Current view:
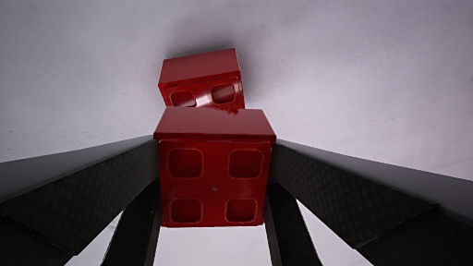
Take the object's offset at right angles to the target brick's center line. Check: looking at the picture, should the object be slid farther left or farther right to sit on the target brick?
Farther left

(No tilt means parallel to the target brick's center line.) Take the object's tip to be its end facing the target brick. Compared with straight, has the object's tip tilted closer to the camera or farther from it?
Farther from the camera.

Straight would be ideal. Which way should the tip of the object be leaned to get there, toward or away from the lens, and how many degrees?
Toward the lens, 18°

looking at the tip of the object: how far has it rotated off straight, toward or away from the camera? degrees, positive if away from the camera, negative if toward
+18°

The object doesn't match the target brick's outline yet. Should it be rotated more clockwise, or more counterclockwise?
It should be rotated more counterclockwise.

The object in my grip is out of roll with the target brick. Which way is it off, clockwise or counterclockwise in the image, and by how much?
Clockwise, by 13°.

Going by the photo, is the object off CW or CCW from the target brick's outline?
It's off 13° CW.
